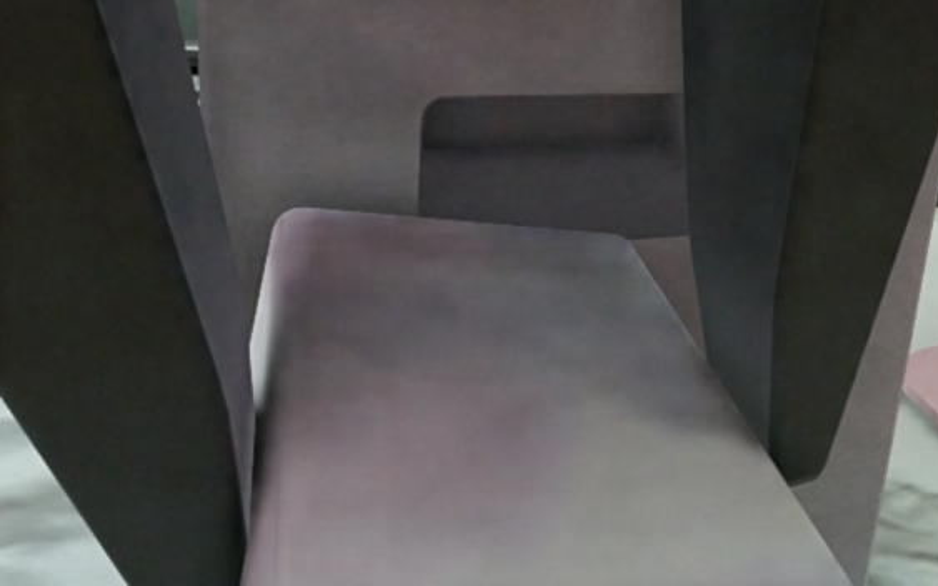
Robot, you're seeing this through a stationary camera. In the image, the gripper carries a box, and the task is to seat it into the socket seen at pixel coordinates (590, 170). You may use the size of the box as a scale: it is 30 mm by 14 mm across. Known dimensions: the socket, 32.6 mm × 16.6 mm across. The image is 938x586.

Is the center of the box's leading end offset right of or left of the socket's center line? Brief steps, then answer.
Leading end at [451, 288], socket at [590, 170]
Gap along the axis ≈ 11.5 mm
Pushed straight in, it lands at [437, 229]
Its miss has a component of 164.1 px left
Scale that way ≈ 10.6 px/mm
Offset = 164.1 / 10.6 = 15.5 mm
=> Left
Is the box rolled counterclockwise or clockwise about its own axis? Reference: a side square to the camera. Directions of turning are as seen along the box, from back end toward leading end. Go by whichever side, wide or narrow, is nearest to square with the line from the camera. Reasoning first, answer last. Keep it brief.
Across its leading end, its midline runs from [263, 277] to [614, 298]
Square to the camera, that would run from [267, 346] to [615, 236]
So it's rolled about 24° clockwise
=> Clockwise
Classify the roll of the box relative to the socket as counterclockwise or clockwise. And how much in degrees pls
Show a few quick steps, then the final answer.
Across its leading end, its midline runs from [263, 277] to [614, 298]
Matched to the socket, that would run from [260, 305] to [617, 274]
So it's rolled about 9° clockwise
=> 9° clockwise
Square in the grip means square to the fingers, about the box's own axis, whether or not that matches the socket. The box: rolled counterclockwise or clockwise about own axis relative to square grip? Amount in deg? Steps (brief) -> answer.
Across its leading end, its midline runs from [263, 277] to [614, 298]
Square in the fingers, that would run from [261, 320] to [618, 261]
So it's rolled about 15° clockwise
=> 15° clockwise
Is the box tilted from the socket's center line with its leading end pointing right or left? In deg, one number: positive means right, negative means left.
-1
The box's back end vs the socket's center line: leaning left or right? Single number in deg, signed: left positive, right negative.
-1
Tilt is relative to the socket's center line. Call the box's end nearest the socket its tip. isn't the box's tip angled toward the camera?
no
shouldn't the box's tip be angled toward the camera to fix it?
yes
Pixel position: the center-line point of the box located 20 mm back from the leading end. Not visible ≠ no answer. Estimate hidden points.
[483, 407]
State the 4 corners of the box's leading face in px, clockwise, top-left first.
[278, 199], [630, 230], [597, 365], [248, 354]
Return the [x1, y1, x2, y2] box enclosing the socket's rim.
[415, 91, 750, 256]
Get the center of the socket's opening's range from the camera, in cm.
11.7 cm
